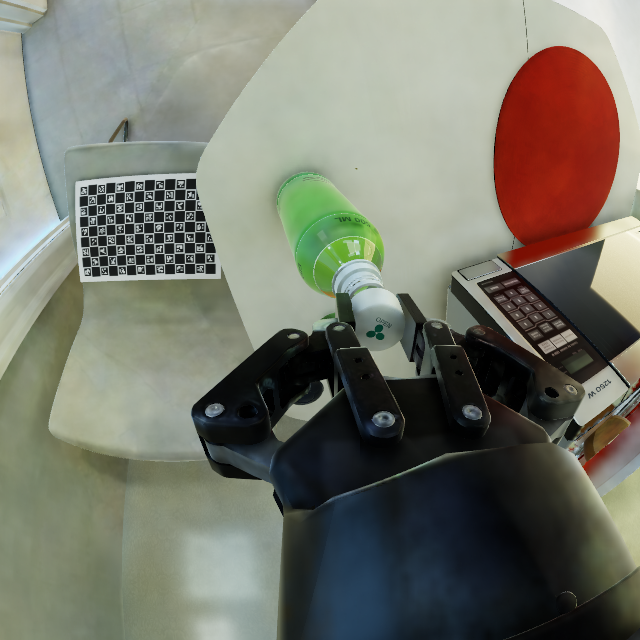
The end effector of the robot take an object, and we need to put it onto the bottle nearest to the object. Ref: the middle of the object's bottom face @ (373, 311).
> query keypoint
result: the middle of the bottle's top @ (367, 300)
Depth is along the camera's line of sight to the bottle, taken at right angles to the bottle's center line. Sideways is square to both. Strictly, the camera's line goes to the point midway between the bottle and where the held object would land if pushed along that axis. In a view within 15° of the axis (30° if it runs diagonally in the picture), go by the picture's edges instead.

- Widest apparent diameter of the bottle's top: 42 px
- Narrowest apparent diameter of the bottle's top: 32 px
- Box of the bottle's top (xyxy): [347, 282, 386, 317]

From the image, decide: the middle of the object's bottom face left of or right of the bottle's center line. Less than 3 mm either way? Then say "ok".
ok

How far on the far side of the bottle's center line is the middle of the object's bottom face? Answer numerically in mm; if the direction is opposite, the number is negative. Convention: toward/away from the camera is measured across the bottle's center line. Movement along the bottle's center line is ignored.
-3.5
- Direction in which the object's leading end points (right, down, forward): [0.00, -0.55, 0.83]

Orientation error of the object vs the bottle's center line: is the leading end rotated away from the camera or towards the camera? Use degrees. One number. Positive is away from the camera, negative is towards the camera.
11

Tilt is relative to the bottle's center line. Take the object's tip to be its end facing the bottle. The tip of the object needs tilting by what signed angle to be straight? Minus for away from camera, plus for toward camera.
+11°
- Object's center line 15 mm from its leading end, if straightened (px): (383, 328)
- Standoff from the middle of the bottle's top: 14.1 mm

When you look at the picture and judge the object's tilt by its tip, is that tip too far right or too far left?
The tip is too far right.
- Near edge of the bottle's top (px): (358, 286)
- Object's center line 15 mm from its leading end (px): (377, 327)
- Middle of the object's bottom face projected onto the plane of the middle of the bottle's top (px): (364, 296)
